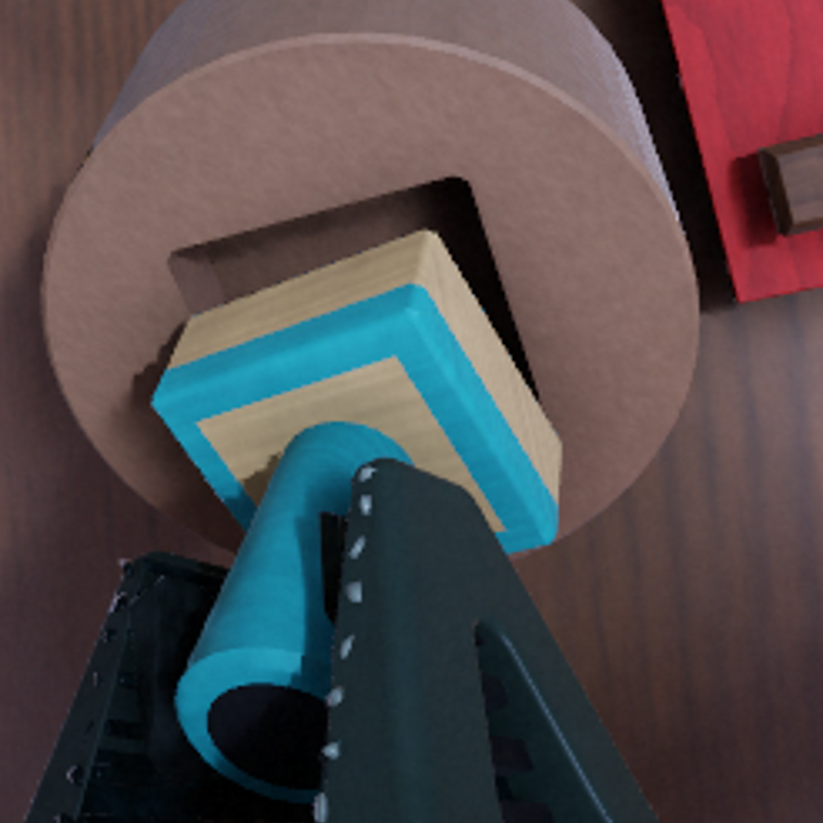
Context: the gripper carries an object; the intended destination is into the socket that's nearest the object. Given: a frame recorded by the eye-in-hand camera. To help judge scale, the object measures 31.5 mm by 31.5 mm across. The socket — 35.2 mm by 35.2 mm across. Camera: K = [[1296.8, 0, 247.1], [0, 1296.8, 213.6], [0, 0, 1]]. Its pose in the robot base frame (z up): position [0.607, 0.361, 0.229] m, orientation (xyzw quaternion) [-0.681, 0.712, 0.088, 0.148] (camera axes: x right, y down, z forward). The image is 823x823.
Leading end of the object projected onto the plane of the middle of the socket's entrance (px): [375, 350]
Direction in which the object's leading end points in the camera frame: [0.24, -0.52, 0.82]
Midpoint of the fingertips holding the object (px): [282, 502]
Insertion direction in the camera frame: [0.12, -0.48, 0.87]
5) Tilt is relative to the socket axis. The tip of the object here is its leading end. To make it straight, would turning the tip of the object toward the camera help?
No
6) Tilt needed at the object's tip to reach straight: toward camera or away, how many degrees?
Away, 4°
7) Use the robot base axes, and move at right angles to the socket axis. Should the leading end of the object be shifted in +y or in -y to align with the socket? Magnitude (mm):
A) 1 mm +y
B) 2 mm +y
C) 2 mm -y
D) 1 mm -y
B
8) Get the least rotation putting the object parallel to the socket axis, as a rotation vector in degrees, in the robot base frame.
[6, 2, 4]
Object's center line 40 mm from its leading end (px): [300, 667]
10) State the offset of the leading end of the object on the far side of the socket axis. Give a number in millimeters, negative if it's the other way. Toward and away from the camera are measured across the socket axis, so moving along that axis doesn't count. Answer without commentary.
1
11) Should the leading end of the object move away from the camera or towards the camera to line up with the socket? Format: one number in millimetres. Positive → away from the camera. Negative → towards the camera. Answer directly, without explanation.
-1
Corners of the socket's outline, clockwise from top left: [162, 253], [465, 172], [550, 430], [268, 488]
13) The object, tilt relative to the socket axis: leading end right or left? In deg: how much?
Right, 6°
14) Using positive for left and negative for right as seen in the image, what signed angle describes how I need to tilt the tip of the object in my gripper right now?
6°
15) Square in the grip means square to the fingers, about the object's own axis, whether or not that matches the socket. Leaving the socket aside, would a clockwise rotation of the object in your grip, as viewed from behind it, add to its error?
Yes
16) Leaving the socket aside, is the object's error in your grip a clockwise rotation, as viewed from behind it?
Yes
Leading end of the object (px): [373, 378]
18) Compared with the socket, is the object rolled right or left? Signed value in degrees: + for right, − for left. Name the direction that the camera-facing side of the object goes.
-11
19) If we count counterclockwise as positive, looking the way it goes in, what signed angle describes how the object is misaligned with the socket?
11°
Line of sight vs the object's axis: 40°
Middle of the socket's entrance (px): [359, 343]
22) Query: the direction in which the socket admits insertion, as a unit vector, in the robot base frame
[0.55, 0.14, -0.82]
